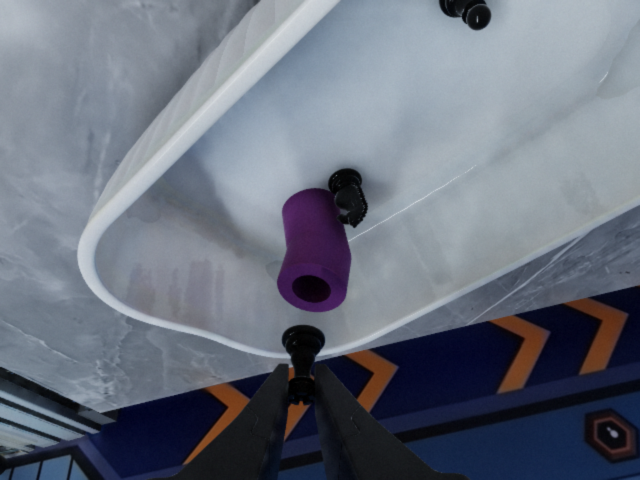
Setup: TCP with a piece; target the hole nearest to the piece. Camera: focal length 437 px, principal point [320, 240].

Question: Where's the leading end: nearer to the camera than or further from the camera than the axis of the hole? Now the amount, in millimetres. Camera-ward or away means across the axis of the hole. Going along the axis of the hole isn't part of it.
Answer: 4.9 mm nearer
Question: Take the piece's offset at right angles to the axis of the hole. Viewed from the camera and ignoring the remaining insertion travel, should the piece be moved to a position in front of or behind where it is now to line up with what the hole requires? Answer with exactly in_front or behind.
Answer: behind
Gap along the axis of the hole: 31.5 mm
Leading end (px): [303, 336]
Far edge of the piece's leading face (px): [300, 348]
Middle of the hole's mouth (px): [311, 289]
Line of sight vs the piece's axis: 55 degrees
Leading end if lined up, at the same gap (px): [299, 342]
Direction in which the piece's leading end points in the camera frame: [0.00, -0.68, 0.73]
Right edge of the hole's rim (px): [330, 293]
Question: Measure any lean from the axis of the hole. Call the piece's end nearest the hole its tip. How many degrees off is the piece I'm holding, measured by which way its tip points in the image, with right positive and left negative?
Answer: -9°
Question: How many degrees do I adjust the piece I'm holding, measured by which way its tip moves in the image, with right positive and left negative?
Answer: 9°
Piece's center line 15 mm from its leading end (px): [302, 367]
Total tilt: 9 degrees
